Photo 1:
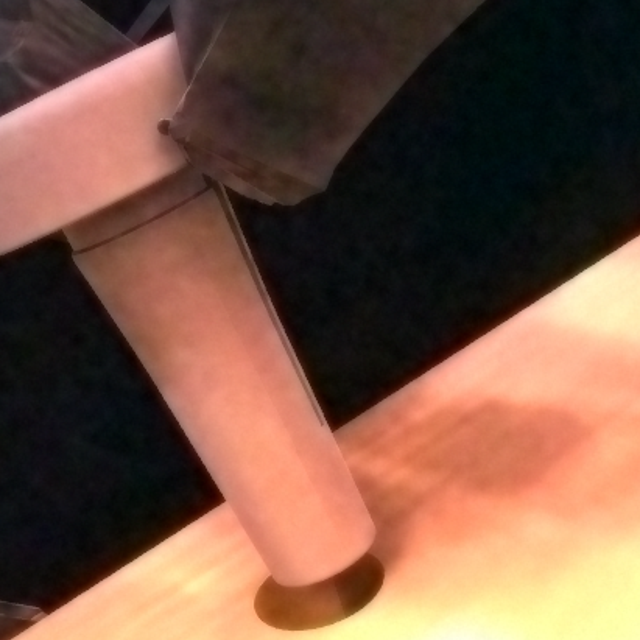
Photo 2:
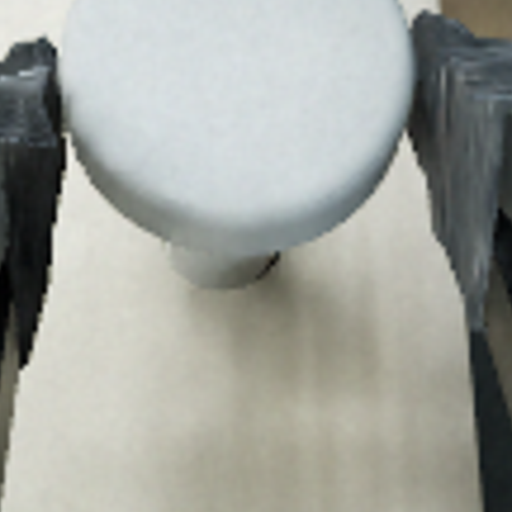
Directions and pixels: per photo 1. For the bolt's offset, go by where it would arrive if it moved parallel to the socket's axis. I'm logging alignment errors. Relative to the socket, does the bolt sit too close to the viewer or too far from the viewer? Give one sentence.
It sits too far from the viewer.

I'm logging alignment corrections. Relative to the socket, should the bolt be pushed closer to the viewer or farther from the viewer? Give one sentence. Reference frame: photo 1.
It should be pushed closer to the viewer.

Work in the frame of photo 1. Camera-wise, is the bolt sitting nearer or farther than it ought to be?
farther

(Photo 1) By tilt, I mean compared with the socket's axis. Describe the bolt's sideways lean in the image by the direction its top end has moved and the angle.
Left, 9°

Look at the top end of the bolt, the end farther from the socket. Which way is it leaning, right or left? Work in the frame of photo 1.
Left

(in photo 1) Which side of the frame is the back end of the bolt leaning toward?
Left

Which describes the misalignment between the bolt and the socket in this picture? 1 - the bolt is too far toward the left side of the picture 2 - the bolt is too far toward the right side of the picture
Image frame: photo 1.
2

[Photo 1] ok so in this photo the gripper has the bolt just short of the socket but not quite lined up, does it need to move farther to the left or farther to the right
farther to the left

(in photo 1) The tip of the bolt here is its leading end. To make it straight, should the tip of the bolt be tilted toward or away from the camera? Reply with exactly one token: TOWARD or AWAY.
AWAY

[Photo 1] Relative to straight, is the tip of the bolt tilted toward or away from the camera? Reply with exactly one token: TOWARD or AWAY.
TOWARD
